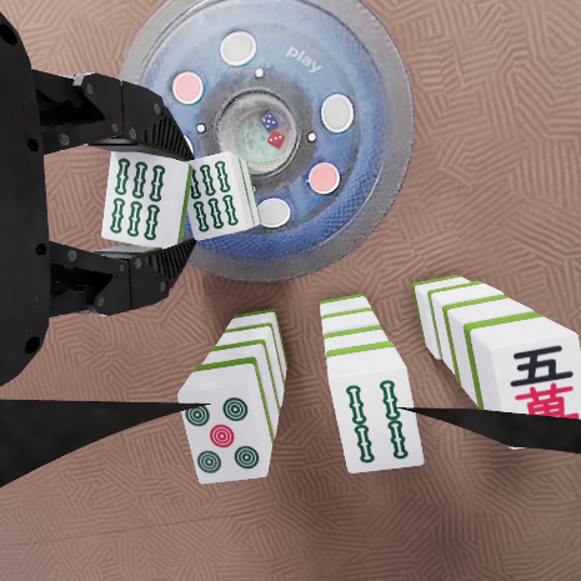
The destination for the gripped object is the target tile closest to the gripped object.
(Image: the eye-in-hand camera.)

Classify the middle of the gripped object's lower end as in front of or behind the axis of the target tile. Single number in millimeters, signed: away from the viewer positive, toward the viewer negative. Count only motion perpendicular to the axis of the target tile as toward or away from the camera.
31.4
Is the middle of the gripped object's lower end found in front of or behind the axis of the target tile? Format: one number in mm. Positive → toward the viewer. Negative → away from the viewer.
-31.4
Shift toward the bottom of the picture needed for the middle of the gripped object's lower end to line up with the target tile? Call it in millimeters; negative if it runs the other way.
-2.7
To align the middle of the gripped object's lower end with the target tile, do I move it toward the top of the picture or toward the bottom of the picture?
up
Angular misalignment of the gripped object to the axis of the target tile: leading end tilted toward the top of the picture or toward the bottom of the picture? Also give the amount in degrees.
0 deg
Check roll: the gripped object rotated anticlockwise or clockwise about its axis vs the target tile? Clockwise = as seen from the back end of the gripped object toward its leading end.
clockwise
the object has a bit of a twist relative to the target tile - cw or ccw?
cw
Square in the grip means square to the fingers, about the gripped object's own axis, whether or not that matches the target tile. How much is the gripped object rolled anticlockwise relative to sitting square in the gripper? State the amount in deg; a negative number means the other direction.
-10
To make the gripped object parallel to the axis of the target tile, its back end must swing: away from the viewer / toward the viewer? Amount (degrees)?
away, 1 deg
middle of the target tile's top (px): (211, 196)
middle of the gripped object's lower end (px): (160, 200)
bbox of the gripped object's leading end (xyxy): [127, 154, 194, 244]
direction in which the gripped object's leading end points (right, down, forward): [0.06, -0.10, 0.99]
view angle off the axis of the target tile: 19 deg
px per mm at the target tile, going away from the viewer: 1.6
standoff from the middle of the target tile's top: 3.0 mm
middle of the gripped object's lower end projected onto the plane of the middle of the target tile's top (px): (162, 200)
